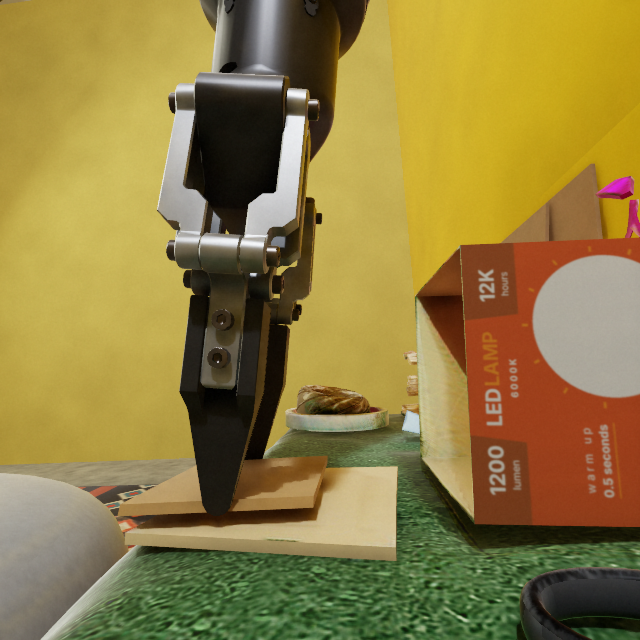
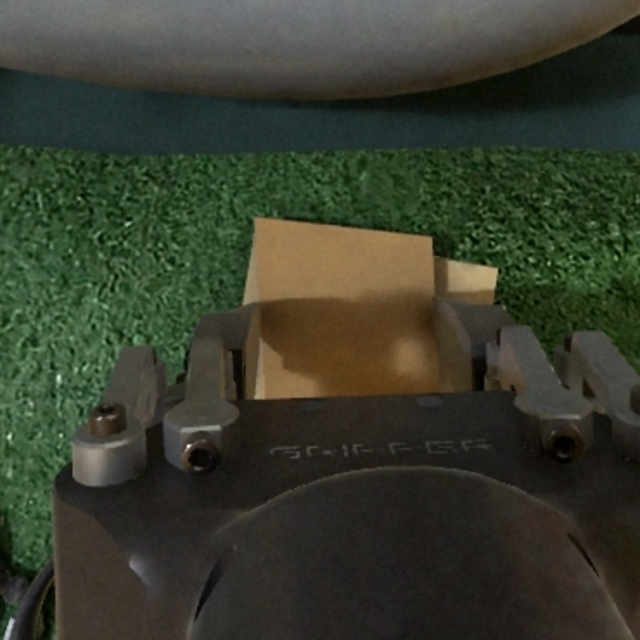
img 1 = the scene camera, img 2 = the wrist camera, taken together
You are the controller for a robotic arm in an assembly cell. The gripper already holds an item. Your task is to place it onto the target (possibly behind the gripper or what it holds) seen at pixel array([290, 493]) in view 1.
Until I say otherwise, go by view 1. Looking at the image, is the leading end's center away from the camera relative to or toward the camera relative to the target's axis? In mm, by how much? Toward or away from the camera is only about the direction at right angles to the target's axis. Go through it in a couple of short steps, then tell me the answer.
View 1: leading end at (242, 485), target at (290, 493)
View 2: leading end at (345, 316), target at (357, 370)
Let g be the gap along the axis, d the offset away from view 1's camera, and s the offset to the right in view 1
s ≈ -16.4 mm
In view 1 it looks 3.8 mm out along the axis: 0.96 g + 0.28 d + 0.02 s = 3.8
In view 2 it looks 0.4 mm across the axis (right is positive): 1.0 d - 0.07 s = 0.4
Solving: g = 4.5 mm, d = -0.7 mm
So: Toward, 0.7 mm

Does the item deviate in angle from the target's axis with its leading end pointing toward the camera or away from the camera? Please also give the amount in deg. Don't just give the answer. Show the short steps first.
If it were straight, the item would be seen about 75° from end-on
It's seen about 75° from end-on
Its tail end leans 75 - 75 = 0°
So: 0°

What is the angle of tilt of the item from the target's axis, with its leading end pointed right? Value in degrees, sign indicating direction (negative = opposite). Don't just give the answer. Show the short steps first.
Leading end at (242, 485)
10 mm back along its center line: (242, 455)
If it were straight, that would be at (242, 455)
The difference has a component of 0.4 px right
At about 2.93 px/mm, that's 0.4 / 2.93 = 0.1 mm
Its tail end leans asin(0.1 / 10) = 1° that way, so its leading end points left
So: -1
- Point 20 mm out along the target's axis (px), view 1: (288, 434)
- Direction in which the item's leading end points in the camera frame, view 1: [0.04, 0.99, -0.14]
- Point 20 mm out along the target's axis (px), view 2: (362, 388)
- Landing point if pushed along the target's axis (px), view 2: (344, 314)
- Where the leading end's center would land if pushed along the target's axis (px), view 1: (243, 499)

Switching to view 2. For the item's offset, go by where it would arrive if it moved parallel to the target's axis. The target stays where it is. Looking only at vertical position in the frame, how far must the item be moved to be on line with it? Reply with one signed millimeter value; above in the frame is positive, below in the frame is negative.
-16.0 mm
